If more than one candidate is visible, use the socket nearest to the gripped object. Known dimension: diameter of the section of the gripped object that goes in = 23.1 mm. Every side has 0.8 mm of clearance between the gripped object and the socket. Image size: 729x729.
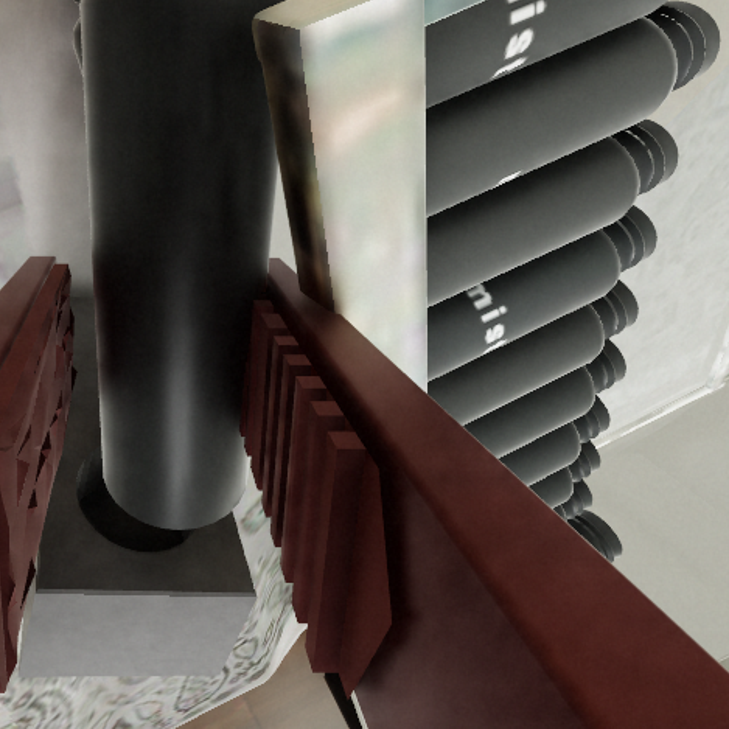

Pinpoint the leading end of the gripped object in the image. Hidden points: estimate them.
(174, 471)

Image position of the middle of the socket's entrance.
(139, 490)

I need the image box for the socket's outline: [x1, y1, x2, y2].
[76, 439, 202, 552]

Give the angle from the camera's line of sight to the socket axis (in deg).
41

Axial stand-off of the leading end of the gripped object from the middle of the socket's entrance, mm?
18.1 mm

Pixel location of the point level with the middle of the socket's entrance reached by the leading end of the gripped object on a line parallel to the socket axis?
(151, 543)

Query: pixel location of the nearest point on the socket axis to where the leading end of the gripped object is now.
(160, 420)

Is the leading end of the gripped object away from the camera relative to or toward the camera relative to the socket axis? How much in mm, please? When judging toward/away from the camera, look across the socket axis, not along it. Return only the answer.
9.7 mm toward

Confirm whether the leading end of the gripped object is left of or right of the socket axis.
right

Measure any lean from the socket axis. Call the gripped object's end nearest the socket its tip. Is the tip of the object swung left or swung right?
It's swung right.
